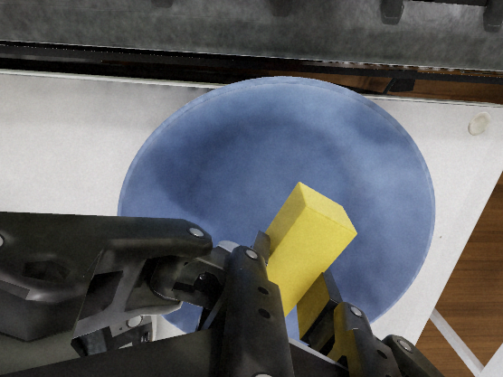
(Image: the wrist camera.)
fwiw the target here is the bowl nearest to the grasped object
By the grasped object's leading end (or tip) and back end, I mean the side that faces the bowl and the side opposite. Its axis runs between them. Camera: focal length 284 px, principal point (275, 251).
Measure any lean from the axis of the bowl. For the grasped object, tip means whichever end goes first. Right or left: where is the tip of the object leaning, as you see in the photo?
right
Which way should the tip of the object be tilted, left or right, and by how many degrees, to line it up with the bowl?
Left, 2 degrees
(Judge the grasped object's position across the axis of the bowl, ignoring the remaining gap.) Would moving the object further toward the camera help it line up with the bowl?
No
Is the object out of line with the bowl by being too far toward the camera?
Yes
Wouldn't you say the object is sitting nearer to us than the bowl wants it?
Yes
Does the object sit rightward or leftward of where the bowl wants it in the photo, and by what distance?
Leftward, 1.4 mm
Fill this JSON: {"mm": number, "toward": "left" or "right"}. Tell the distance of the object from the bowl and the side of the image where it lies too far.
{"mm": 1.4, "toward": "left"}
